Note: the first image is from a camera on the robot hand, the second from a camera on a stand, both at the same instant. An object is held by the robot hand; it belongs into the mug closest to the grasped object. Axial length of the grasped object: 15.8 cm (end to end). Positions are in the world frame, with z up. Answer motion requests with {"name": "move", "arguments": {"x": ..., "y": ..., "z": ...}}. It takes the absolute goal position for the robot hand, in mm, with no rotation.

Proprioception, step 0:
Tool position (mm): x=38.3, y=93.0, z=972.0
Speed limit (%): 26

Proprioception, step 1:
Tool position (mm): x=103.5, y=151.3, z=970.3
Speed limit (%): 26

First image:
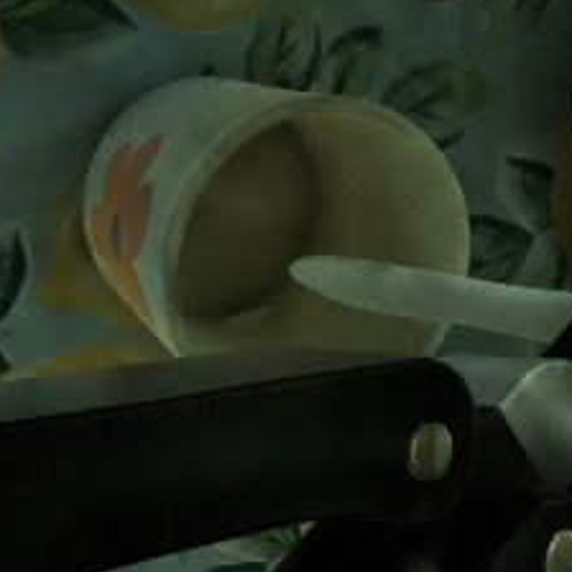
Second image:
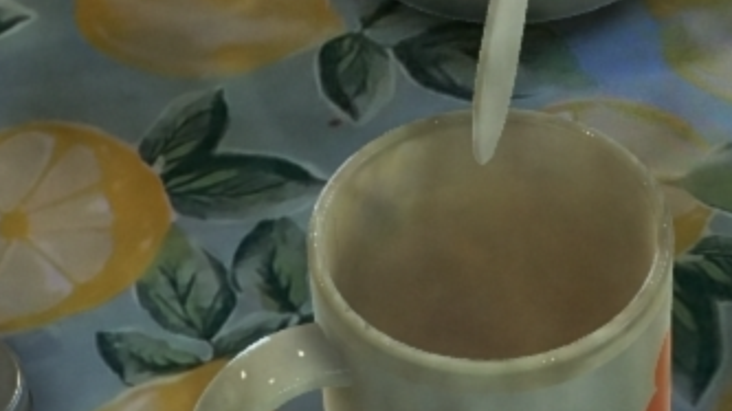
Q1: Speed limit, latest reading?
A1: 26%

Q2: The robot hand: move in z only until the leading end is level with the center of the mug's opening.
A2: {"name": "move", "arguments": {"x": 103.5, "y": 151.3, "z": 960.6}}
